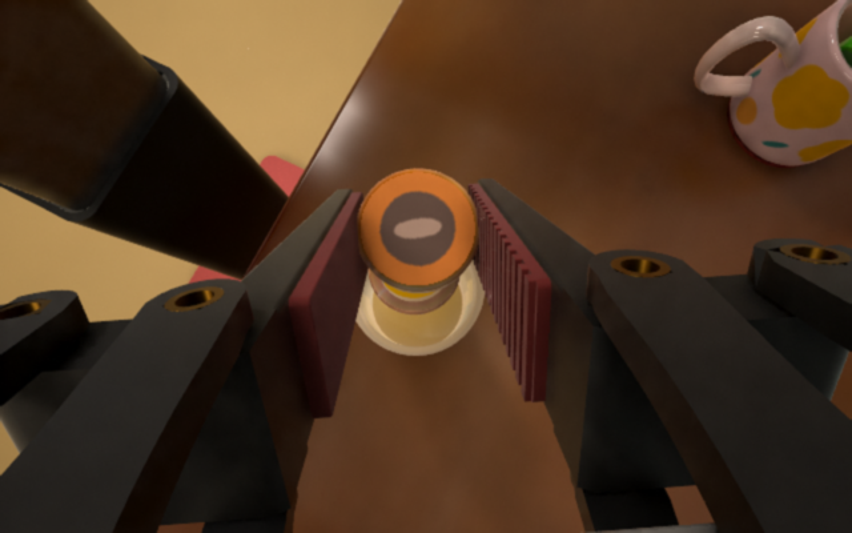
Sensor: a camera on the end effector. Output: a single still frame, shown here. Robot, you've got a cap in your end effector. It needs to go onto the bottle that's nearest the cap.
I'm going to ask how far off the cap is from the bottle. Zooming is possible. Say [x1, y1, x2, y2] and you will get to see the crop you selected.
[320, 160, 510, 350]
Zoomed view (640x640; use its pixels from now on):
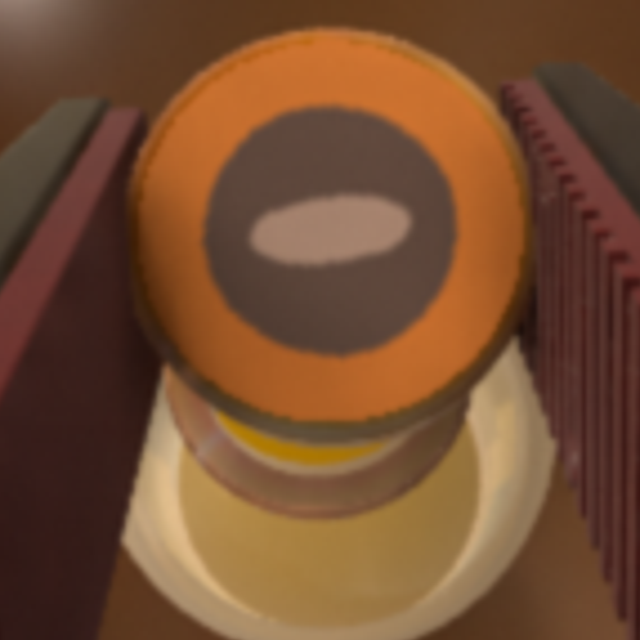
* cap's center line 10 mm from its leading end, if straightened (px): (333, 226)
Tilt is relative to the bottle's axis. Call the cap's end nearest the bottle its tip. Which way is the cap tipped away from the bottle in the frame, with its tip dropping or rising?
rising
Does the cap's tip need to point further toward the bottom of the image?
Yes
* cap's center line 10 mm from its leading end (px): (331, 238)
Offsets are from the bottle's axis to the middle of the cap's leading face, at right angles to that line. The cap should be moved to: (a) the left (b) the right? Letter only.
a
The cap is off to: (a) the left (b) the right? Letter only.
b
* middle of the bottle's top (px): (319, 355)
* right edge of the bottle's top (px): (472, 356)
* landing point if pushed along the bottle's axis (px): (335, 335)
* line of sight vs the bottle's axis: 10 degrees
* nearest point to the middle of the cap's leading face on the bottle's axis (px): (313, 284)
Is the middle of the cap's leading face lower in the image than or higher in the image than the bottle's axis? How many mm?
2.3 mm higher
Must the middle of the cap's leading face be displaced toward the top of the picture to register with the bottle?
no
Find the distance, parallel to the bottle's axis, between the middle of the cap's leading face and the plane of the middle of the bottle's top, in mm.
Unclear when looking along the axis: roughly 29 to 45 mm. A look from the side would settle it.
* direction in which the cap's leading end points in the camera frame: [0.00, 0.09, 1.00]
